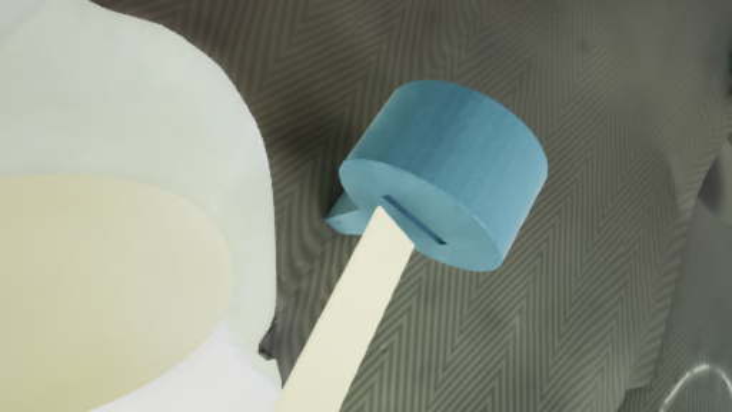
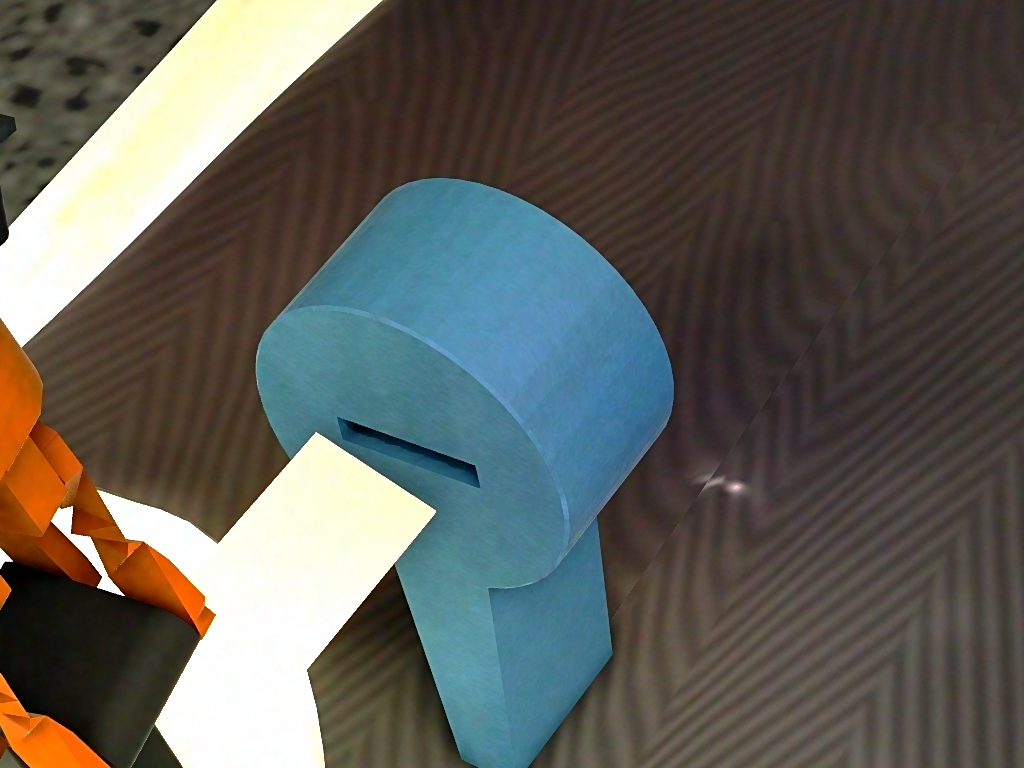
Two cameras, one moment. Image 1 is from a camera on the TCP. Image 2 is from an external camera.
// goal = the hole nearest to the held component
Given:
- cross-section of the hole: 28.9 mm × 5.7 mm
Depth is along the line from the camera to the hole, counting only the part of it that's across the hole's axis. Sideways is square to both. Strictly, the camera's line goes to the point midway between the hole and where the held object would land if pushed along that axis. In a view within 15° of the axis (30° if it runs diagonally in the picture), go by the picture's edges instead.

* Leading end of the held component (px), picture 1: [397, 226]
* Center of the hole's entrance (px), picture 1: [415, 220]
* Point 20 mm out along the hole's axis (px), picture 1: [385, 268]
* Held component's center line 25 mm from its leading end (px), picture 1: [366, 290]
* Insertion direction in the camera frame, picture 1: [0.53, -0.79, 0.30]
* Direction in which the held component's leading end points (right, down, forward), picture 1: [0.44, -0.82, 0.37]
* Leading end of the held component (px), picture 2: [375, 472]
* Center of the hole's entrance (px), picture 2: [408, 452]
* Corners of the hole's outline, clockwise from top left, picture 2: [336, 416], [475, 465], [480, 488], [342, 439]
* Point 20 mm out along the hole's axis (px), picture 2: [343, 530]
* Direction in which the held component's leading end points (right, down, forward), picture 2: [0.49, -0.59, 0.65]
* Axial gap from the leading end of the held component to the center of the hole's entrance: 5.1 mm
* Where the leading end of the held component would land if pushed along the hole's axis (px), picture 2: [391, 453]
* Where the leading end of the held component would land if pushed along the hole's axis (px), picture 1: [404, 214]
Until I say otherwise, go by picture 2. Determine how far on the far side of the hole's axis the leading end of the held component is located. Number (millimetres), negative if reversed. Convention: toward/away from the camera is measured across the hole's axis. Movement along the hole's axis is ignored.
3.7
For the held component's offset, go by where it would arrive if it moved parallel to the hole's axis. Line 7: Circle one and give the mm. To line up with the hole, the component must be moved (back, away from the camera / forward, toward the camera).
Forward, toward the camera, 3.7 mm
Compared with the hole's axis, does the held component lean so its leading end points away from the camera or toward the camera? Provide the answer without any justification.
Away
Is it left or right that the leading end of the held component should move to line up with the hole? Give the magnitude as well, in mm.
2.0 mm right
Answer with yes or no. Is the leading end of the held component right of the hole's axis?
No
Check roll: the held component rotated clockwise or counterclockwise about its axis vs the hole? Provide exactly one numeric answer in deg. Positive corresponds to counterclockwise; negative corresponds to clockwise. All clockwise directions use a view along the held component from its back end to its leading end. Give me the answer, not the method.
-24
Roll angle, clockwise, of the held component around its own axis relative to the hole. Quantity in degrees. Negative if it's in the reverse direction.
24
